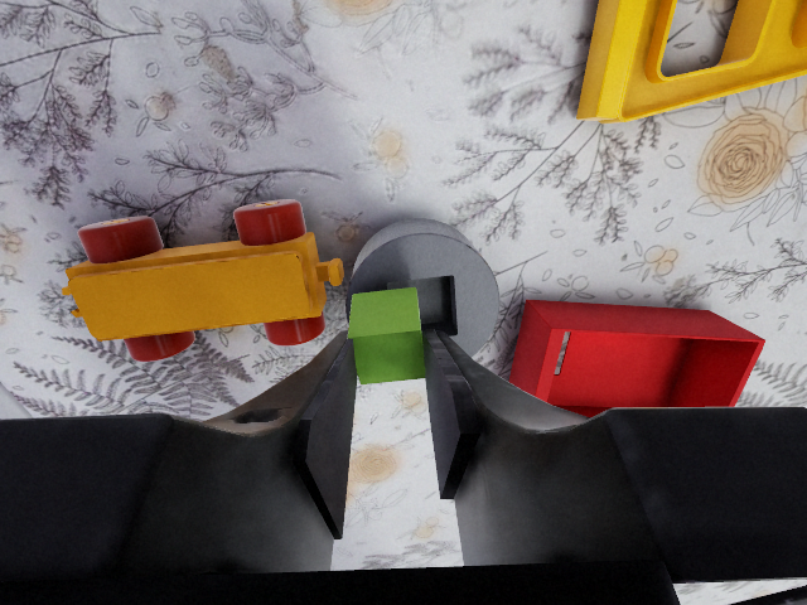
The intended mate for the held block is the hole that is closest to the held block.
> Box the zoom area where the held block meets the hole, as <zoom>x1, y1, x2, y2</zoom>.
<zoom>310, 160, 540, 390</zoom>
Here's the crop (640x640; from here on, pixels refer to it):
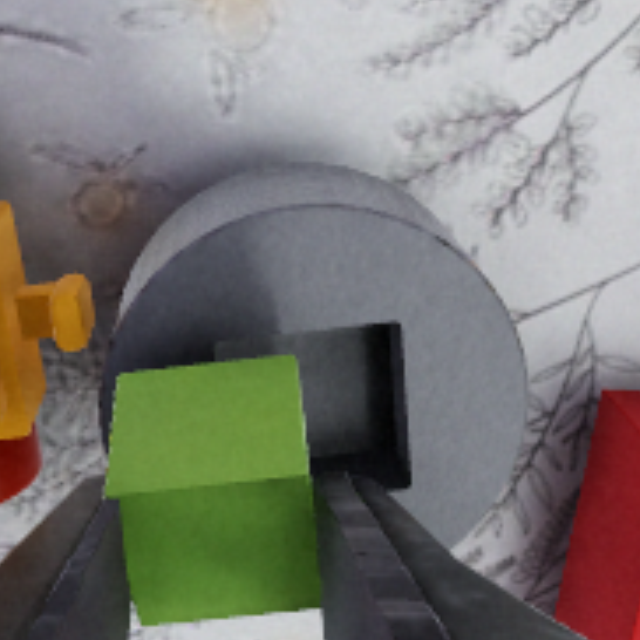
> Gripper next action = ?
Swing the held block's back end 16 degrees towards the camera, pivoting on its leading end. Move the held block 14.4 mm right and 1.6 mm away from the camera. Then slide it straight in.
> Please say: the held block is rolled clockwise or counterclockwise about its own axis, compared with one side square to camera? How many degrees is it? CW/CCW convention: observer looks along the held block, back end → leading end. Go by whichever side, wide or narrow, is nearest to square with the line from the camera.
counterclockwise, 7 degrees
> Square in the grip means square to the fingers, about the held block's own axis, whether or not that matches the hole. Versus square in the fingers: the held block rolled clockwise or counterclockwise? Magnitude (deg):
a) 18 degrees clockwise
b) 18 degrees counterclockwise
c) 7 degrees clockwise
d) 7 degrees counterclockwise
d
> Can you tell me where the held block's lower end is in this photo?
[218, 430]
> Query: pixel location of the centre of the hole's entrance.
[315, 418]
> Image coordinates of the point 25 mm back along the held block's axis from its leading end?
[219, 557]
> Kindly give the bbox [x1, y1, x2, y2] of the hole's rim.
[212, 320, 411, 509]
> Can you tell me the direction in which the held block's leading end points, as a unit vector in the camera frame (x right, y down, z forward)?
[-0.04, -0.62, 0.78]
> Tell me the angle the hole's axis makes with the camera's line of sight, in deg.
24 degrees
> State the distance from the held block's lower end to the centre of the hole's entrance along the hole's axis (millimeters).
4.4 mm
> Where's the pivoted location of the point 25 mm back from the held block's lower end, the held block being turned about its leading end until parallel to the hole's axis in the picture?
[217, 512]
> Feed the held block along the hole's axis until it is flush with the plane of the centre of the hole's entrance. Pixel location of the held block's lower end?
[218, 417]
